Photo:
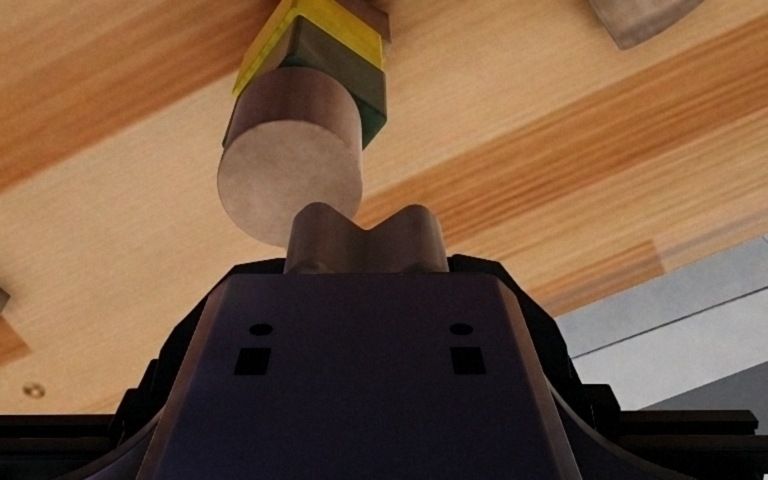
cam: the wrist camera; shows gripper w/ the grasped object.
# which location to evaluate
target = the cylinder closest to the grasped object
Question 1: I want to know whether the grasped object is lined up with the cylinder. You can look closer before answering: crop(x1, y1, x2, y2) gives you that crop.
crop(190, 0, 620, 430)
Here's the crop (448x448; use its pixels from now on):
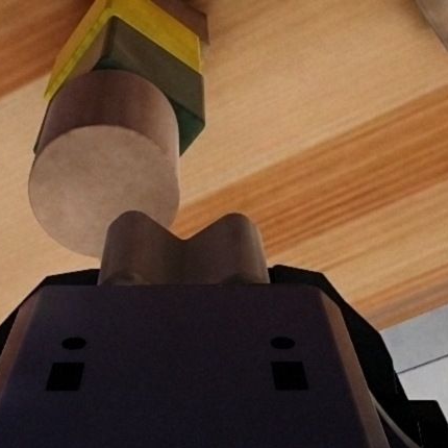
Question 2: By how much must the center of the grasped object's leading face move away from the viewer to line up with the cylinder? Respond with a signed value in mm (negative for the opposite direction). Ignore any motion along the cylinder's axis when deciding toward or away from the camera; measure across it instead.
-4
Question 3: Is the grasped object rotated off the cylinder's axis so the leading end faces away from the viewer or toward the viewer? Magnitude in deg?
Away, 7°
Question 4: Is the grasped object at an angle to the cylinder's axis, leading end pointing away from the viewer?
Yes
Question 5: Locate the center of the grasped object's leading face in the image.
(182, 281)
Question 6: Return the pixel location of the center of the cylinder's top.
(104, 195)
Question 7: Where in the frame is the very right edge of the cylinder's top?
(180, 201)
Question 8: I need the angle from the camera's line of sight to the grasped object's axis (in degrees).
26°
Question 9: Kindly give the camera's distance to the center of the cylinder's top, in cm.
18.1 cm
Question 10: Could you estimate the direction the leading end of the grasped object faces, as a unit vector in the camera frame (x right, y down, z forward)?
[-0.02, -0.41, 0.91]
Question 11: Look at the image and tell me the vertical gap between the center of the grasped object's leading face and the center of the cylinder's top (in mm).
22 mm
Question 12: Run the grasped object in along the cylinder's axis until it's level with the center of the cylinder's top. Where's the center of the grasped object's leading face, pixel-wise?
(183, 219)
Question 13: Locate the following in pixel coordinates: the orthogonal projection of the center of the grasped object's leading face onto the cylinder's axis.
(94, 255)
